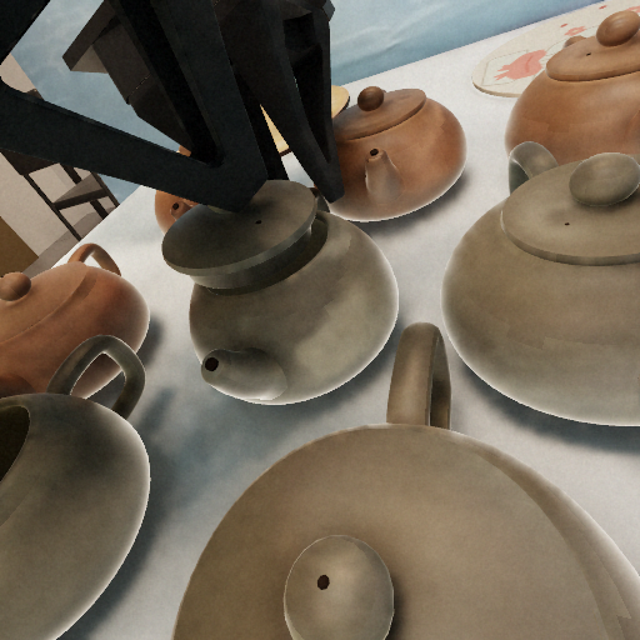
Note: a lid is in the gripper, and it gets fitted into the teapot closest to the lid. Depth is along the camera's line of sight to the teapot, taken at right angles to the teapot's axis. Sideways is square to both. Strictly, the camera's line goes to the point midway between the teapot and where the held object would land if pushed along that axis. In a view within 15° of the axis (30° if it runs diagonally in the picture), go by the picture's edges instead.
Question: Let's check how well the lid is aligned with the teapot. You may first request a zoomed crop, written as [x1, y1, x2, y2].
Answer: [110, 160, 380, 430]
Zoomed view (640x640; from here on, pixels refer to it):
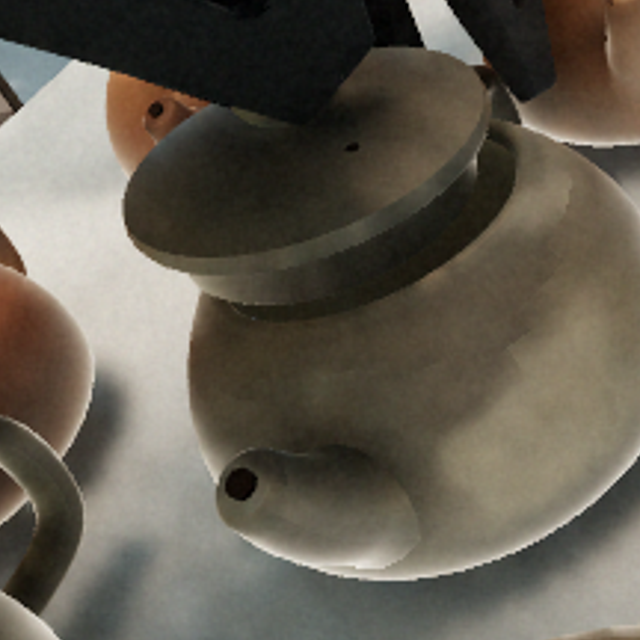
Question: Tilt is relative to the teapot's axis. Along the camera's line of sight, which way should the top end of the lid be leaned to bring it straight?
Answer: Away from the camera
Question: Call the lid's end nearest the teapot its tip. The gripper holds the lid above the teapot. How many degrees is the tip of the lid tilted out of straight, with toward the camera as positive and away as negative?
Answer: -4°
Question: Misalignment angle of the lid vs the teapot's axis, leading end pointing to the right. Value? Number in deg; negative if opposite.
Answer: -5
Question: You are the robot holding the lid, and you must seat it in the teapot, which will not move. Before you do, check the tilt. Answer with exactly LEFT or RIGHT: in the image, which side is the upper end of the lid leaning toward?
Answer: RIGHT
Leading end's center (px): [329, 207]
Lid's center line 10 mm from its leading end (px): [303, 145]
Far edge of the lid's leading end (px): [299, 145]
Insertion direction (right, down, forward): [0.34, 0.71, 0.62]
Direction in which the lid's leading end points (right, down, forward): [0.24, 0.71, 0.66]
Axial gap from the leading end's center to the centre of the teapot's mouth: 2.9 mm
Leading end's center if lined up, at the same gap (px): [357, 195]
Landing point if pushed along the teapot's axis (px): [339, 223]
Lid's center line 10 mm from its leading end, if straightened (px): [296, 146]
